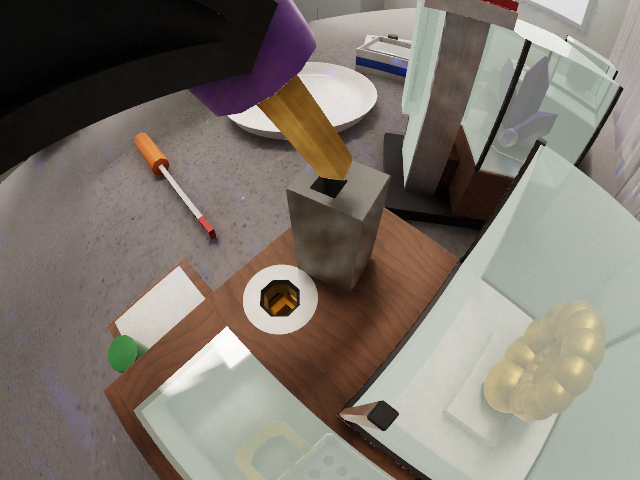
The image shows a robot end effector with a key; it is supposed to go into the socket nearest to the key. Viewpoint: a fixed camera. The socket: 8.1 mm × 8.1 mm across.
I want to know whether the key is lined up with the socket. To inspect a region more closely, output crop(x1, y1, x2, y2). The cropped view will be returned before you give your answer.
crop(270, 60, 450, 240)
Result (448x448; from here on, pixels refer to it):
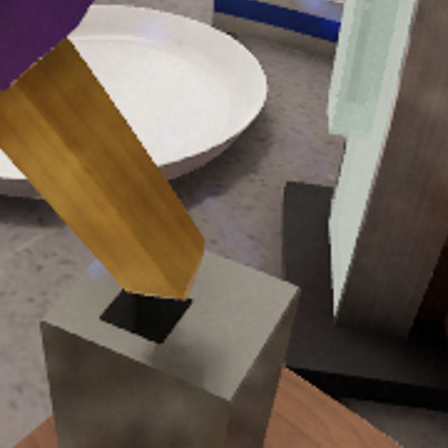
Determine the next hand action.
Tilt the key's upper end 25° right and 12° away from the camera, pivoting on its lower end. Roll it 4° clockwise, as seen from its upper end. Move the key 3.1 mm left and 3.5 mm away from the camera. Then guide it straight in.
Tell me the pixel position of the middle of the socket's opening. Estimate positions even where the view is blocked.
(146, 309)
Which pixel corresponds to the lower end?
(176, 280)
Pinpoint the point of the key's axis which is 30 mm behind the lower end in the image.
(13, 70)
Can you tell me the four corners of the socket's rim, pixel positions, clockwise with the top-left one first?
(133, 276), (194, 300), (161, 345), (97, 319)
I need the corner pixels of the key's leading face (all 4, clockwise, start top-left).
(162, 255), (209, 259), (191, 306), (143, 301)
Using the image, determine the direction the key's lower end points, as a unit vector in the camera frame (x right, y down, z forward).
[0.45, 0.36, 0.82]
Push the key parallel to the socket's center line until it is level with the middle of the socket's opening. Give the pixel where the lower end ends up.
(173, 332)
